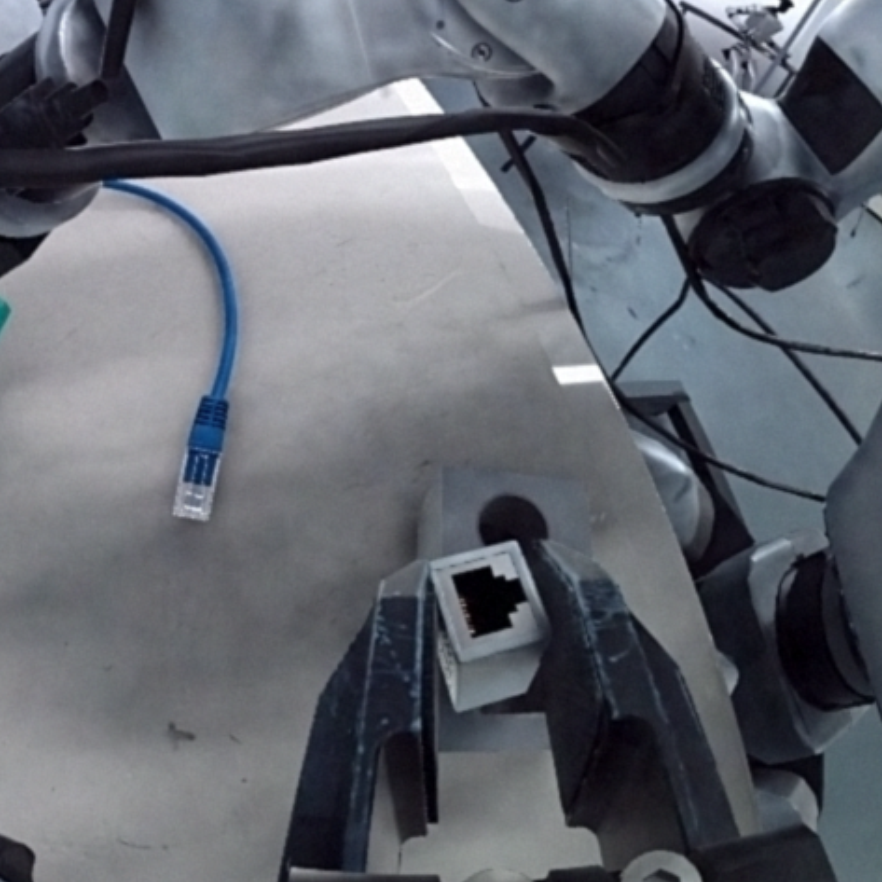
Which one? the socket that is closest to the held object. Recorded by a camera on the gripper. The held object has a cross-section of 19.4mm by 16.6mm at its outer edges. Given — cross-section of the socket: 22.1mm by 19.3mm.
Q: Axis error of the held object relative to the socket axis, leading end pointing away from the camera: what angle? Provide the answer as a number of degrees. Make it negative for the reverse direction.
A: 9
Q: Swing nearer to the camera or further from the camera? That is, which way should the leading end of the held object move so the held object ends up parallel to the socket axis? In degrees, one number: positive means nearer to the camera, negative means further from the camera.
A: 9
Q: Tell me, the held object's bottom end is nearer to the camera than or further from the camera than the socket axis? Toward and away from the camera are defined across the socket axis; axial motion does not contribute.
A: nearer
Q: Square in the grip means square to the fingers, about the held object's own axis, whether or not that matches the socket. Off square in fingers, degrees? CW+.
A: -15°
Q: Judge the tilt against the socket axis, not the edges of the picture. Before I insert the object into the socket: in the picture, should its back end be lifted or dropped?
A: Dropped
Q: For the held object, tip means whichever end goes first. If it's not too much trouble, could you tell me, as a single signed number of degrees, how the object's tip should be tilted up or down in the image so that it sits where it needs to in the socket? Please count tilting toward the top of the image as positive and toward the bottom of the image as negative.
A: +16°
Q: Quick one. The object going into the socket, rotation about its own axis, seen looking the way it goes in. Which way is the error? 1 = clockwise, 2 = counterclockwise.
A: 2
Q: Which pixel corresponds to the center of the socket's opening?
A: (518, 668)
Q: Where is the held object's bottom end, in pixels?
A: (479, 663)
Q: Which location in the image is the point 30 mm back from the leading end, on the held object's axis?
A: (487, 609)
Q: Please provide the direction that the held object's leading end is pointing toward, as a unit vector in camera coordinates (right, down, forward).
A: [0.01, 0.55, 0.84]
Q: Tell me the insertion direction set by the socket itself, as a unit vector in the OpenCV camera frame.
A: [-0.21, 0.34, 0.92]
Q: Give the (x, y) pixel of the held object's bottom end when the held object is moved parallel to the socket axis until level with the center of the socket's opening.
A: (472, 665)
